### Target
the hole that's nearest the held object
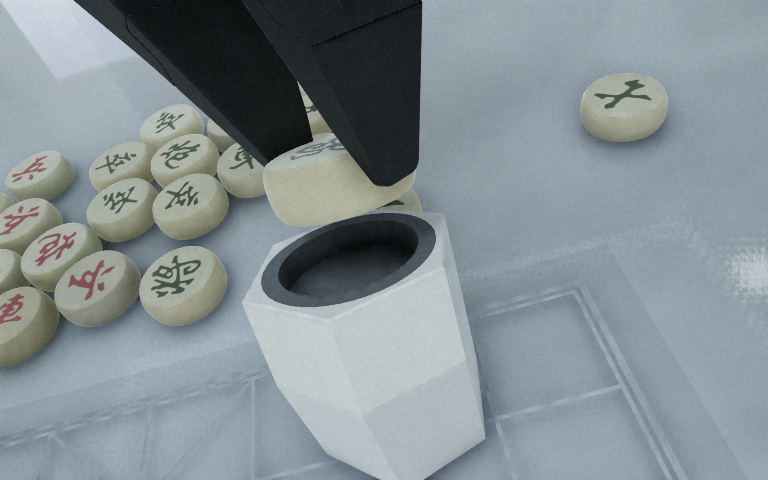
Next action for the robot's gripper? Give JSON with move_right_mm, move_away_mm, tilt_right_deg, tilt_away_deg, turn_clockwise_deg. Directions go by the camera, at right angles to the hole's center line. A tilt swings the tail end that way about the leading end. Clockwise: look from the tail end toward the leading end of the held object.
{"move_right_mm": -4.3, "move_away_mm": 3.5, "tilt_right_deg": 1, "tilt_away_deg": -6, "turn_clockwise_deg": 0}
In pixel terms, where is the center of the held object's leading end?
[348, 198]
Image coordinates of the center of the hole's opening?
[347, 254]
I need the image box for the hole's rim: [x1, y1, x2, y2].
[278, 220, 418, 295]
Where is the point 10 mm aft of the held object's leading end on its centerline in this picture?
[335, 159]
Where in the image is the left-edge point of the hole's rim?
[277, 276]
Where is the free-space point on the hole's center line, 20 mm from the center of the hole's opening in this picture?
[325, 185]
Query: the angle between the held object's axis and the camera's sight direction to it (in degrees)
75.3°
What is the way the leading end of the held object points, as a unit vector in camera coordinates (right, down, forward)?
[0.27, 0.90, 0.34]
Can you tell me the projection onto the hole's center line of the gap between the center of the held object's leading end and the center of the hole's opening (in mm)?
16.4 mm
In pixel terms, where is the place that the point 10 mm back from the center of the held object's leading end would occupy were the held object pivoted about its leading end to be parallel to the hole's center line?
[336, 160]
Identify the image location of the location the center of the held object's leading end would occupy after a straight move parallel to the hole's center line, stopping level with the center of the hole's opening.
[365, 255]
